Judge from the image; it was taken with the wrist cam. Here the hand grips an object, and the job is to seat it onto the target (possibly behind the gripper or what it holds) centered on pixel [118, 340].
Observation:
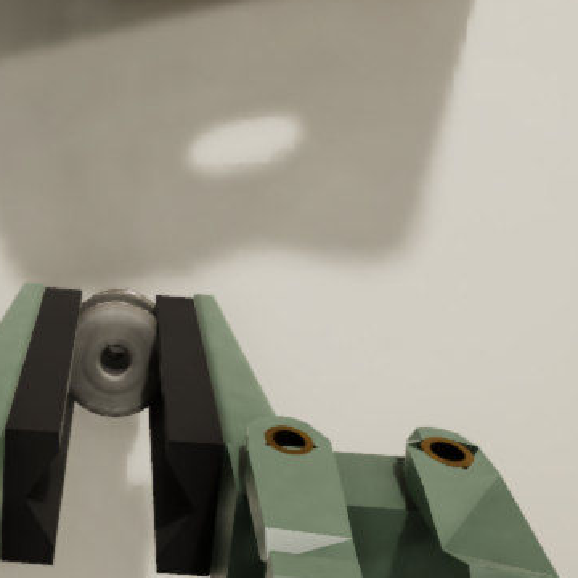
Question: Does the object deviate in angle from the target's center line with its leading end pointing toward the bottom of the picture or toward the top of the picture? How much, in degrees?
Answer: 12° up

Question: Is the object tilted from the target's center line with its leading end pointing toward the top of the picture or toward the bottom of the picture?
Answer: Up

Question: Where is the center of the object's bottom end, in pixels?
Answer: (115, 344)

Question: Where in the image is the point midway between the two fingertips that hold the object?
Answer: (115, 345)

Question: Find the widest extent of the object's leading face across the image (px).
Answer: 107

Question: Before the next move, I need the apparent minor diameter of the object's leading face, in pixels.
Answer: 106

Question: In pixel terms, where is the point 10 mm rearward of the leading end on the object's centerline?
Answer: (115, 358)

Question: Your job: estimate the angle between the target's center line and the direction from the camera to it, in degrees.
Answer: 3

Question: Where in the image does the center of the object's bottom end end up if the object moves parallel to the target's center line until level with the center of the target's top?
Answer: (116, 342)
